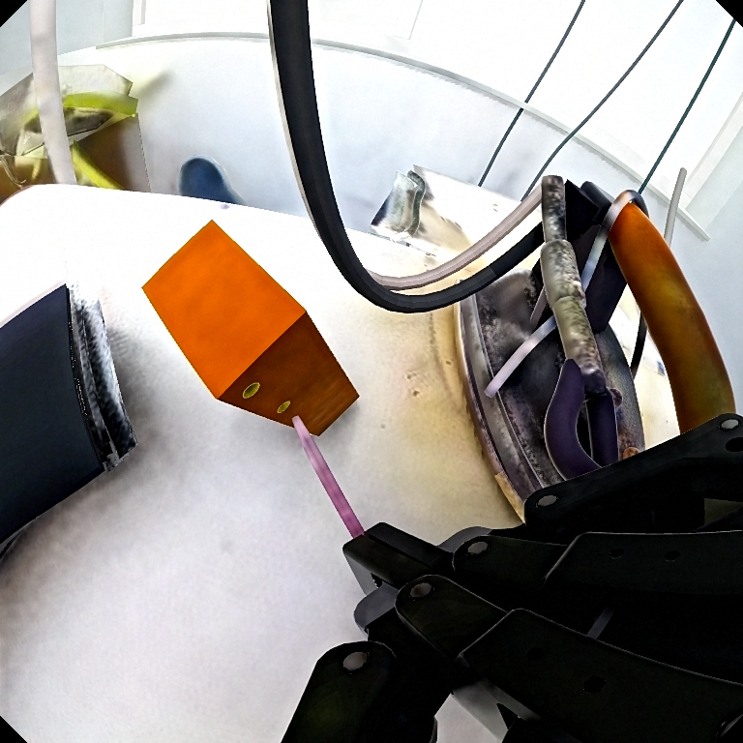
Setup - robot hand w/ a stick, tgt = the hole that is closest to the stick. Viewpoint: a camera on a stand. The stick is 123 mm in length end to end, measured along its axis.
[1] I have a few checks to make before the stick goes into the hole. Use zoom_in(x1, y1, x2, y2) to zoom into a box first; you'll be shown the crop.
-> zoom_in(240, 390, 360, 510)
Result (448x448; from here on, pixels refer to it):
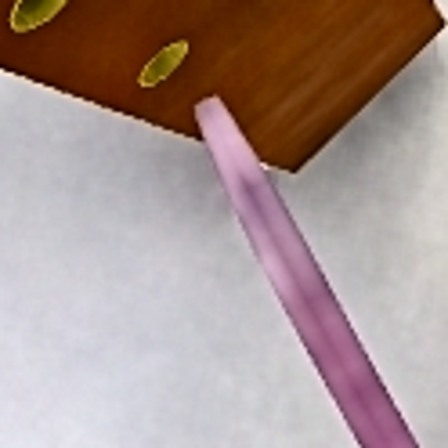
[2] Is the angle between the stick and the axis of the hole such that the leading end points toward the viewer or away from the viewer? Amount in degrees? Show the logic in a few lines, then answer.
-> If it were straight, the stick would be seen about 72° from end-on
It's seen about 79° from end-on
Its tail end leans 79 - 72 = 7° away from the viewer, so its leading end points toward the viewer
Answer: Toward, 7 degrees
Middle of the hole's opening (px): (163, 64)
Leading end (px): (205, 102)
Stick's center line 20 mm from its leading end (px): (314, 312)
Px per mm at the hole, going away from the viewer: 4.0
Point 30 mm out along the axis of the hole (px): (402, 322)
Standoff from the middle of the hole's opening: 5.0 mm
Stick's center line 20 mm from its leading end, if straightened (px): (364, 274)
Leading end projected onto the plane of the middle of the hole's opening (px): (168, 61)
